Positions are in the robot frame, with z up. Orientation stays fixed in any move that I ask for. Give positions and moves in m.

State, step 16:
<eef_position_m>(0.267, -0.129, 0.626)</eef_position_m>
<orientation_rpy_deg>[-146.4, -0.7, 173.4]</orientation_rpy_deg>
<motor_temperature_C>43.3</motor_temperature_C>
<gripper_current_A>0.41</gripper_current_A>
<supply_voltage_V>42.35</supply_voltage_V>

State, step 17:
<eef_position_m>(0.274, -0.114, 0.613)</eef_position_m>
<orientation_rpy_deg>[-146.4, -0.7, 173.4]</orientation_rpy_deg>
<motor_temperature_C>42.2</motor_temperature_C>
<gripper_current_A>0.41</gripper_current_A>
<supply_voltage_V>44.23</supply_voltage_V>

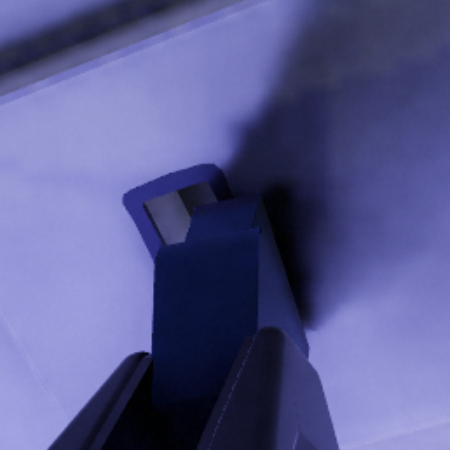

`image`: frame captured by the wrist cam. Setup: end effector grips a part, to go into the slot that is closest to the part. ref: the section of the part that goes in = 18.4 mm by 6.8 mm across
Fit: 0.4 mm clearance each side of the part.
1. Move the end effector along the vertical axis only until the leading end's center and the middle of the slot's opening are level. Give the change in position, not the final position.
(0.000, 0.000, -0.002)
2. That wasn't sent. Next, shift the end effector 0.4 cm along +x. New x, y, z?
(0.278, -0.114, 0.613)
